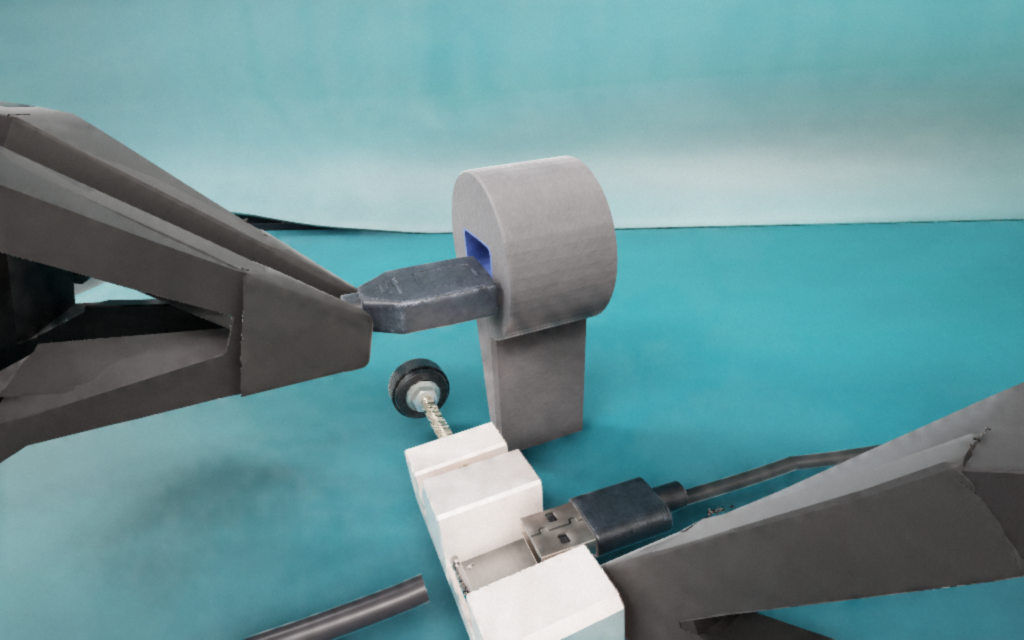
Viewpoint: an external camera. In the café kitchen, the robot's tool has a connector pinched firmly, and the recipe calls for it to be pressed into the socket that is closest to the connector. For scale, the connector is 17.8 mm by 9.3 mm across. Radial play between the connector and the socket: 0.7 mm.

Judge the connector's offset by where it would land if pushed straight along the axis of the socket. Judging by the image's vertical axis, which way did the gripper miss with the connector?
Down

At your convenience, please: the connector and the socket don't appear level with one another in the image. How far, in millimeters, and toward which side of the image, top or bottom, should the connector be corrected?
Toward the top, 6.9 mm

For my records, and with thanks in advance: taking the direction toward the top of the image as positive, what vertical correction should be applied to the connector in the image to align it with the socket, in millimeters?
+6.9 mm

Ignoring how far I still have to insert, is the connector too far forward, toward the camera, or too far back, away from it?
It's too far forward.
